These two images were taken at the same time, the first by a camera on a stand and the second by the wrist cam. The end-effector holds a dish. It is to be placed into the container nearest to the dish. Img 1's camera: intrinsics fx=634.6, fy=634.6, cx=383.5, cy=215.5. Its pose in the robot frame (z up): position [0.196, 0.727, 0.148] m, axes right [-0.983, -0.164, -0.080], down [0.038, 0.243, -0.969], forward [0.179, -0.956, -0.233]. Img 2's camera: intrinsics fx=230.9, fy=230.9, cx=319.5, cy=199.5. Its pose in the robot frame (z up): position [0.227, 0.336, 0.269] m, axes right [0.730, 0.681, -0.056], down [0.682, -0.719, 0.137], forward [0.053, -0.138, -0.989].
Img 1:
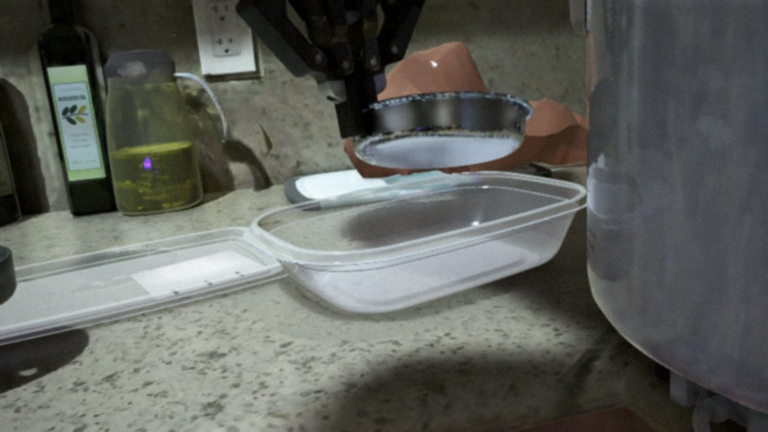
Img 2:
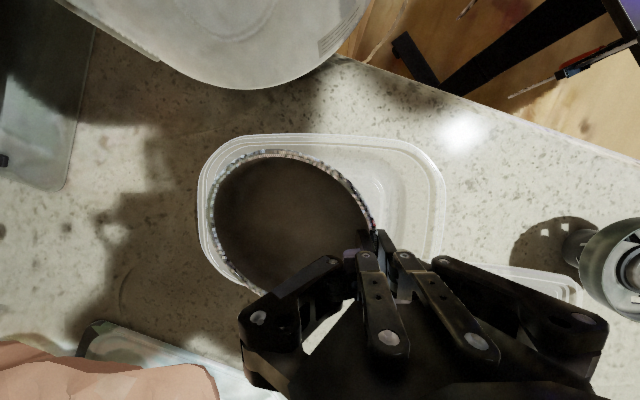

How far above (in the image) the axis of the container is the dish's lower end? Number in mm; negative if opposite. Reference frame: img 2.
+2
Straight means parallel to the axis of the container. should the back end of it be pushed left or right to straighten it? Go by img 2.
right
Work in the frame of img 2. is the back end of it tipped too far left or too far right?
left
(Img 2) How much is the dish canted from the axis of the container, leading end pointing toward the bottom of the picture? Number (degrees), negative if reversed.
-14.9
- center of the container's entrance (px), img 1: x=422, y=204
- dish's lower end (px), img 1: x=438, y=156
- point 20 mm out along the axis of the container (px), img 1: x=420, y=177
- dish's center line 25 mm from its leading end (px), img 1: x=436, y=121
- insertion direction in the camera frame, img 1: [0.08, 0.97, 0.23]
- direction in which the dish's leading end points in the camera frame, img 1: [0.05, 0.99, -0.09]
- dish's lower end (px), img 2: x=297, y=223
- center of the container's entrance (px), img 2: x=317, y=218
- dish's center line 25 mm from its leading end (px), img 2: x=285, y=239
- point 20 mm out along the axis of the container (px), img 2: x=316, y=223
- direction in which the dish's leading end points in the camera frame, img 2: [0.25, -0.38, 0.89]
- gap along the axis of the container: 33 mm
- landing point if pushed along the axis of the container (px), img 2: x=302, y=215
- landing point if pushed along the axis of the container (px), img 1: x=441, y=201
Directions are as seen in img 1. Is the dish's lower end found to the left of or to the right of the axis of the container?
right
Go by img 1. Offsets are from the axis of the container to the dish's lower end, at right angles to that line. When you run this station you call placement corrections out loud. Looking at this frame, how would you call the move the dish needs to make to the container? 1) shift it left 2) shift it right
1
